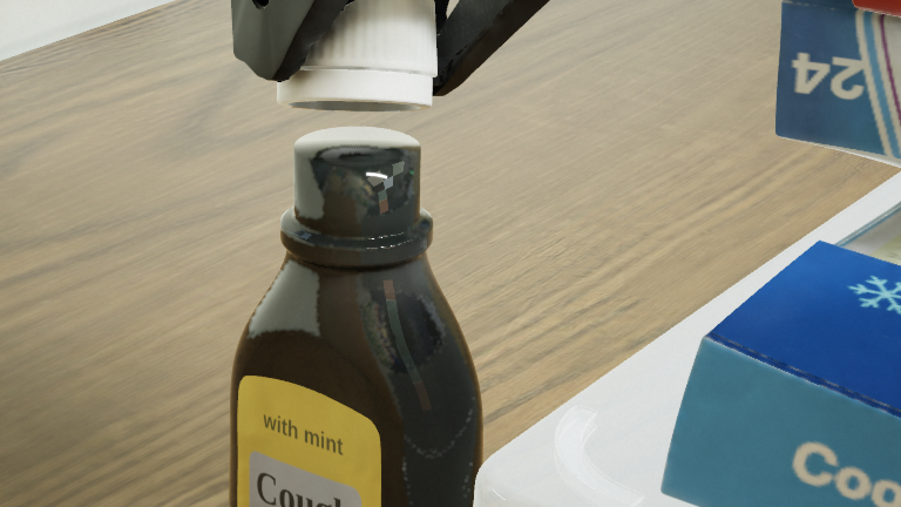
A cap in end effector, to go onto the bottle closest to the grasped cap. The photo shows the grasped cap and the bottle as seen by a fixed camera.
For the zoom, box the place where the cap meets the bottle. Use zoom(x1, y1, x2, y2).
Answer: zoom(200, 0, 510, 310)
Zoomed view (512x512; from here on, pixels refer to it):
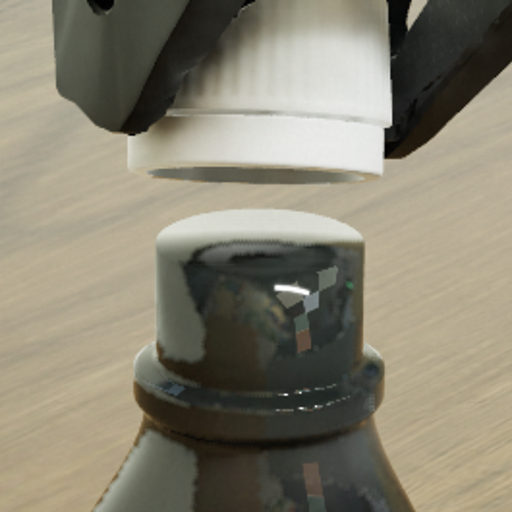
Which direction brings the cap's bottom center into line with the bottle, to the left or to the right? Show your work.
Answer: Bottom at (255, 175), bottle at (260, 242)
Gap along the axis ≈ 8.2 mm
Pushed straight on, it lands at (254, 244)
Its miss has a component of 5.3 px to the left
Scale that way ≈ 8.75 px/mm
Offset = 5.3 / 8.75 = 0.6 mm
Answer: Right
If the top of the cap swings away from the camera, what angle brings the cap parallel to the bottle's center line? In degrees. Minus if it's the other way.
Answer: -23
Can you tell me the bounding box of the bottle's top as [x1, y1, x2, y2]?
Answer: [155, 208, 364, 278]
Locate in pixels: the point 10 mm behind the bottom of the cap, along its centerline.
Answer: (257, 87)
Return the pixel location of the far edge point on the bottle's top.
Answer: (260, 208)
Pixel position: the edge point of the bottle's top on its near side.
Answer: (259, 278)
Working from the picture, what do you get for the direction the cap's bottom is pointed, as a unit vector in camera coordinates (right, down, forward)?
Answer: [-0.03, 1.00, -0.02]
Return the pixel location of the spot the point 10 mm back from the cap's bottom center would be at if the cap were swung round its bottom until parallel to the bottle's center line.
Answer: (255, 91)
